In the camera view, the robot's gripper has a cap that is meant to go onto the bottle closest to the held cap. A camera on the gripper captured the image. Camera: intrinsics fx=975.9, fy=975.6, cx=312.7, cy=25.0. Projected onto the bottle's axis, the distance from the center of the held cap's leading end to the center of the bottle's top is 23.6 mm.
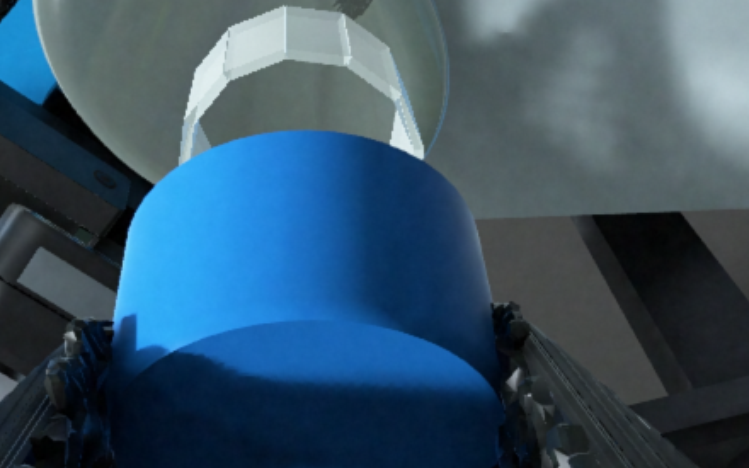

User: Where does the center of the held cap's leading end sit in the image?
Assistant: [303, 262]

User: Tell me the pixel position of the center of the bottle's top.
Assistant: [300, 164]

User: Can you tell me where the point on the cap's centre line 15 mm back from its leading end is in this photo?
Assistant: [306, 384]

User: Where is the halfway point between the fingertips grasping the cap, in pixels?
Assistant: [304, 367]

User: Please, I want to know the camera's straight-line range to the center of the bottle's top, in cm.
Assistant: 13.0 cm

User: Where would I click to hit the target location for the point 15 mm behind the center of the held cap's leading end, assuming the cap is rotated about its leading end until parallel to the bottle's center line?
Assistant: [306, 350]

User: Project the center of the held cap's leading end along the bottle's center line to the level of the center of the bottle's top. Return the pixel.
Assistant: [299, 162]

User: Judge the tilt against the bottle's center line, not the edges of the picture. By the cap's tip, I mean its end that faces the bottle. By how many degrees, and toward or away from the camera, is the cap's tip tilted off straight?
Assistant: 17 degrees, toward the camera.

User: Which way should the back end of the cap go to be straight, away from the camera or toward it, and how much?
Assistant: Toward the camera, 17 degrees.

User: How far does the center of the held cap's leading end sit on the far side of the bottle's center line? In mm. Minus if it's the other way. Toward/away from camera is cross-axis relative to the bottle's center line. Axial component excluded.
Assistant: -0.3
